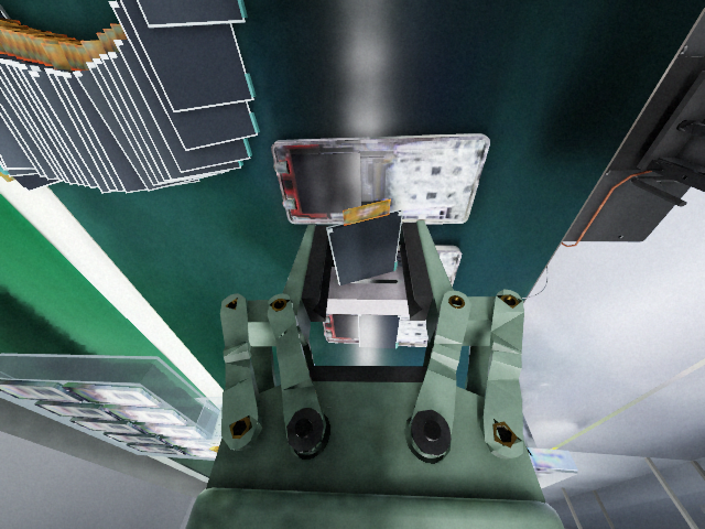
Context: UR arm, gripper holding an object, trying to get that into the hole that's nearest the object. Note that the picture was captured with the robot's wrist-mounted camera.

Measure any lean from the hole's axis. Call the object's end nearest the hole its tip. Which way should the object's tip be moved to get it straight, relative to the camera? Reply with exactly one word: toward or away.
away
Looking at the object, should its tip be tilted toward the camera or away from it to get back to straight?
away
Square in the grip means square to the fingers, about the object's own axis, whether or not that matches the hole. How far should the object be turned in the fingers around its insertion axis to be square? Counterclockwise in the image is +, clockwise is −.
-16°
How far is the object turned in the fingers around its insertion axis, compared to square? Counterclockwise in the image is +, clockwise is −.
16°
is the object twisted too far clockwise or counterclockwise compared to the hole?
counterclockwise
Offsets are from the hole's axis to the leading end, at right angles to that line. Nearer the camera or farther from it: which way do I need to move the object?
Nearer the camera.
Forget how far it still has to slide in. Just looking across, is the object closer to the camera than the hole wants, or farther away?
farther away
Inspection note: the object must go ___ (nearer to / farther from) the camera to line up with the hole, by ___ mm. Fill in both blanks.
Nearer to, 2.5 mm
